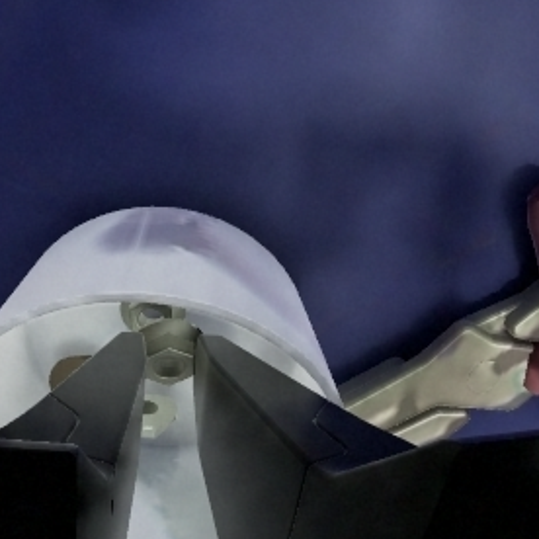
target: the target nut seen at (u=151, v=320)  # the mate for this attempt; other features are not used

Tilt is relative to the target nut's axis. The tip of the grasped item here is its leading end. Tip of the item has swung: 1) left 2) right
1
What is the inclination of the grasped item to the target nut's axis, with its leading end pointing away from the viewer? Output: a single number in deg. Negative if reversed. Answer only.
-12
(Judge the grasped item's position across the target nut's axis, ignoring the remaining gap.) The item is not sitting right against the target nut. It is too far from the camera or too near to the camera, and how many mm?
Too near to the camera, by 3.6 mm.
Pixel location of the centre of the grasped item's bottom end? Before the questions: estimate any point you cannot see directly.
(168, 346)
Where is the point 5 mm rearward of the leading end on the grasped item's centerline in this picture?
(169, 366)
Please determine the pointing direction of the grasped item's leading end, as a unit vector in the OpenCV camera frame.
[0.00, -0.55, 0.84]
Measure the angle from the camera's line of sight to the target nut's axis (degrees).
30°
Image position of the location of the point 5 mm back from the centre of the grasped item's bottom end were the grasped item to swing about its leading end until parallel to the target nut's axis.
(166, 361)
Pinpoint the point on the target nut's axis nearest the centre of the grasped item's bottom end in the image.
(144, 359)
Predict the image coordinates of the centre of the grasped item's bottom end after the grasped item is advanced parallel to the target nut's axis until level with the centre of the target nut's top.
(172, 308)
